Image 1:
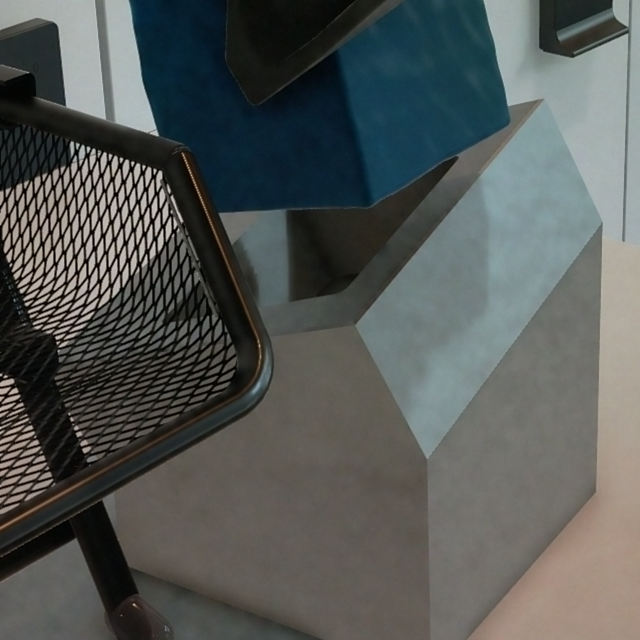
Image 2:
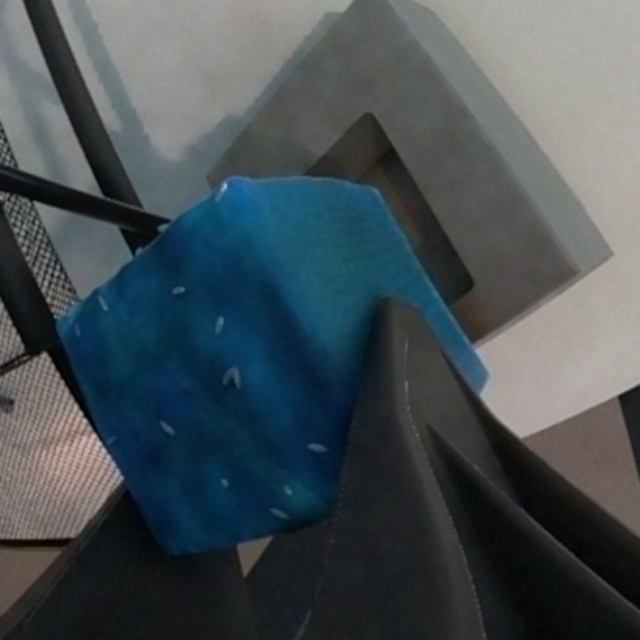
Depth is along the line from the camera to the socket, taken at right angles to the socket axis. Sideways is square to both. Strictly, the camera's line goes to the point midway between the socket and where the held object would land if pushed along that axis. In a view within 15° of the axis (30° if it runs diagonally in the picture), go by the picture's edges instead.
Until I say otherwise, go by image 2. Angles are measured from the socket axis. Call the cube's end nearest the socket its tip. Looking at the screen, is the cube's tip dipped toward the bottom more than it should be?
No

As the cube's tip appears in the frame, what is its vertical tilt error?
Tip tilted up

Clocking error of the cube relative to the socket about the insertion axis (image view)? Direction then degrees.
CW 2.6 deg

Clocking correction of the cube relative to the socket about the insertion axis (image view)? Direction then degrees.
CCW 2.6 deg

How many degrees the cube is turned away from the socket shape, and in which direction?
2.6° clockwise

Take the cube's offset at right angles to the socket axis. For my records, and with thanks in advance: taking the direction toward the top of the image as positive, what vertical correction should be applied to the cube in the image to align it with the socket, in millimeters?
+22 mm

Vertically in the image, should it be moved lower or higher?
Higher

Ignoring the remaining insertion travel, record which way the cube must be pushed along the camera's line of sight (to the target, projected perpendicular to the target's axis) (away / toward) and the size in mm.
Away, 6 mm

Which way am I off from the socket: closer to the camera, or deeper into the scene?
Closer to the camera.

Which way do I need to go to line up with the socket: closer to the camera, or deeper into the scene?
Deeper into the scene.

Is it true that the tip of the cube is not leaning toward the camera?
Yes
